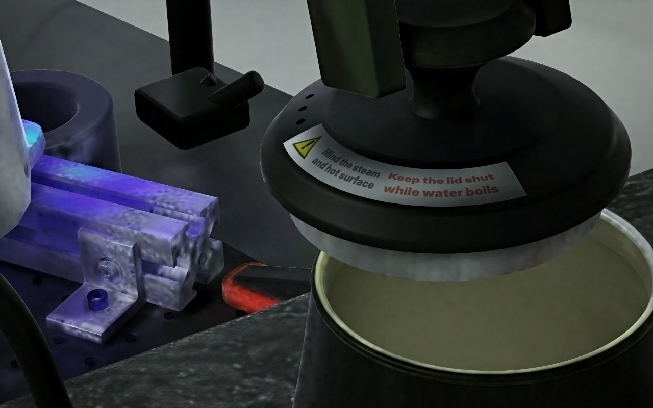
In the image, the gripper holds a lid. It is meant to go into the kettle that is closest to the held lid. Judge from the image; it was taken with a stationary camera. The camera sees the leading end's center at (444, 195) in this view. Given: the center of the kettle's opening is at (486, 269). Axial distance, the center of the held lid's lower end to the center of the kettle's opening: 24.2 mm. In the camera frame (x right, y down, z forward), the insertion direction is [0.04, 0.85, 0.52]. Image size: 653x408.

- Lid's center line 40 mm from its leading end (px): (443, 30)
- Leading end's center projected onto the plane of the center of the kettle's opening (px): (445, 286)
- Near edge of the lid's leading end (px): (442, 283)
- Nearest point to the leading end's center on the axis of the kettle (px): (487, 179)
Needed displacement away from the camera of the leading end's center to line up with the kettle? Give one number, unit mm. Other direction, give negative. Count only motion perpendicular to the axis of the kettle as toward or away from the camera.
7.0
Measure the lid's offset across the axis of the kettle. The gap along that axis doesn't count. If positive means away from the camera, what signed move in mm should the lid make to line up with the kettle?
+7.0 mm
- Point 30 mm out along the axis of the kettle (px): (487, 156)
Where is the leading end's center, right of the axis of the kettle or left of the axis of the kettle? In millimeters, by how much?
Left, 9.4 mm
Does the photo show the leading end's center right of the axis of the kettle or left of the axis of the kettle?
Left
